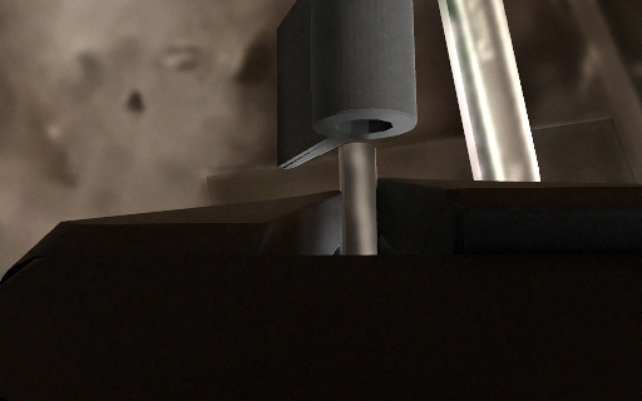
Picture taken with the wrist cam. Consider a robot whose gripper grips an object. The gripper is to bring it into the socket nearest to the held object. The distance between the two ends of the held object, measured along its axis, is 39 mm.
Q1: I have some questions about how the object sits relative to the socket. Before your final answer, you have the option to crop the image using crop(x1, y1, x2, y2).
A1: crop(290, 100, 470, 280)
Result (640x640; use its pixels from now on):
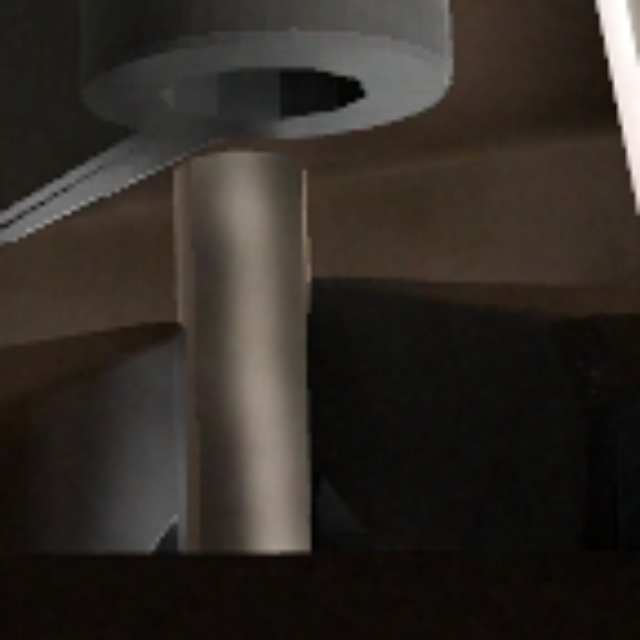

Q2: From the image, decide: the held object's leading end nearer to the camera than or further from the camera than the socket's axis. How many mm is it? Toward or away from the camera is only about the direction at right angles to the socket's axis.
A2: further, 8.6 mm

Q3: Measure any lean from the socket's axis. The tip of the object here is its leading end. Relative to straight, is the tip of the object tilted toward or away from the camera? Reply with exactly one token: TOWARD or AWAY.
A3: AWAY

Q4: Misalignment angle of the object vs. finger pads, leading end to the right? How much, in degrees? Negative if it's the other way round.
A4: -1
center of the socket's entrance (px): (264, 94)
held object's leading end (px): (239, 170)
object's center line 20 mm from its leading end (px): (249, 499)
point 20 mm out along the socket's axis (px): (272, 449)
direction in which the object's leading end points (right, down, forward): [-0.02, -0.98, 0.22]
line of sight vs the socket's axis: 75°
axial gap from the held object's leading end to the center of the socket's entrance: 2.3 mm
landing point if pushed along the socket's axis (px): (238, 133)
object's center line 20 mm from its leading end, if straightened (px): (246, 502)
